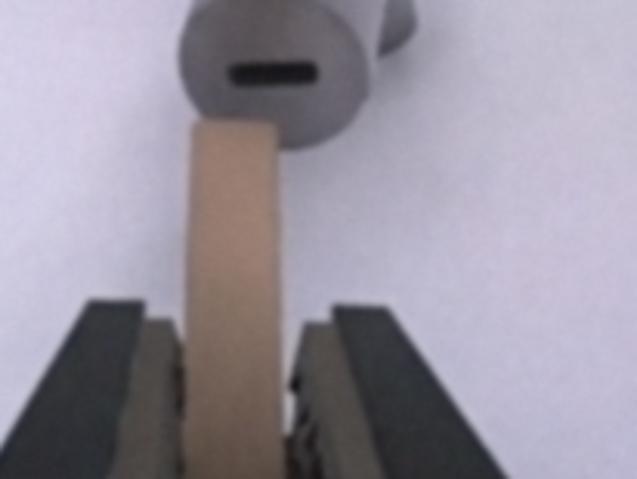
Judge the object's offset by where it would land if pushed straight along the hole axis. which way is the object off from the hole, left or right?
left

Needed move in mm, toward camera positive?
3.9 mm

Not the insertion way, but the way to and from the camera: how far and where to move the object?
3.9 mm closer to the camera

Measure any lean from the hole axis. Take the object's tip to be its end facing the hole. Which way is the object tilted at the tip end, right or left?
Left

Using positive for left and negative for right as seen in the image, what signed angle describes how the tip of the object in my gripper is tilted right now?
10°

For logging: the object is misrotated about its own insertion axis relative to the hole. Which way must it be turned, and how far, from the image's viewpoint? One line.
counterclockwise 13 degrees
